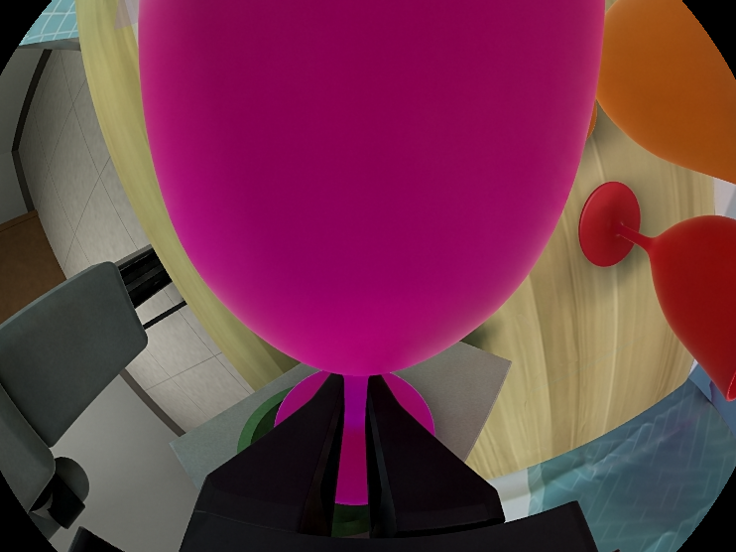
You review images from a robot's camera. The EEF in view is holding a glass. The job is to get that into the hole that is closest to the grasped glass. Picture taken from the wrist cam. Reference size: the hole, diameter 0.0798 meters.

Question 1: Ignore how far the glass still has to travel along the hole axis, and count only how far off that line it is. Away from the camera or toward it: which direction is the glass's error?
Away from the camera.

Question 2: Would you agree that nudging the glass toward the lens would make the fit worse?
No

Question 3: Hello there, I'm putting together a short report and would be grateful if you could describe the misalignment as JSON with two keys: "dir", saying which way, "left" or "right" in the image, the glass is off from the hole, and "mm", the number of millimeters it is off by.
{"dir": "right", "mm": 11.0}

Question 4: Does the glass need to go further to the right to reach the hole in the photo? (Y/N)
N

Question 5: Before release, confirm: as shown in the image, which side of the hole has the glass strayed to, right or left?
Right

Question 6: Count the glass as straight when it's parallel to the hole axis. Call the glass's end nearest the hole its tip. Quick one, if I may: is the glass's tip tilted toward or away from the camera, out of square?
Away

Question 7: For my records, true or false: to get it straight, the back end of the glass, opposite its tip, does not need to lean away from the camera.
False
